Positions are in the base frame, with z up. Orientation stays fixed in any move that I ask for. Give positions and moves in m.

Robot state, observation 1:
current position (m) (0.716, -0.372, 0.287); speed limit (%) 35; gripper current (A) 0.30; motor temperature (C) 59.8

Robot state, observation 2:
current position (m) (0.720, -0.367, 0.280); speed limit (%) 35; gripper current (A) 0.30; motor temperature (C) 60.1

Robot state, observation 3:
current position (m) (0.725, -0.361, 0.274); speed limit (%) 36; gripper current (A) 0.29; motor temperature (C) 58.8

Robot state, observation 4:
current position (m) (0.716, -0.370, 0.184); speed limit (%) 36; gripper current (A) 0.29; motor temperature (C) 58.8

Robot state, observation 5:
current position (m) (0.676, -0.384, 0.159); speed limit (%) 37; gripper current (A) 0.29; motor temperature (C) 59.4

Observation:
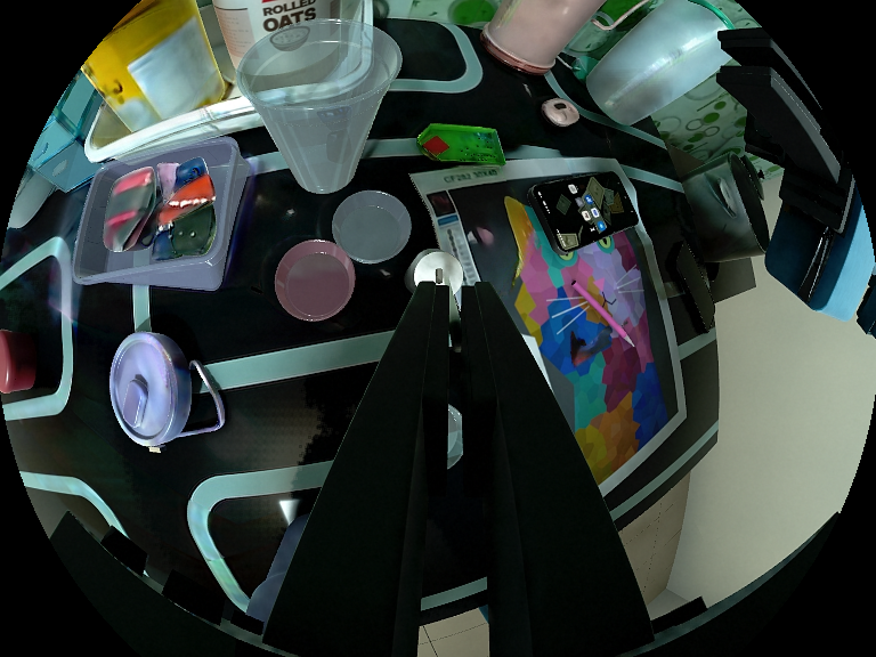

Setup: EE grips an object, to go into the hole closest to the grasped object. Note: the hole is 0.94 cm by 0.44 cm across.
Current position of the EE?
(0.676, -0.384, 0.159)
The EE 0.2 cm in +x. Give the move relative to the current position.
(0.002, 0.000, 0.000)
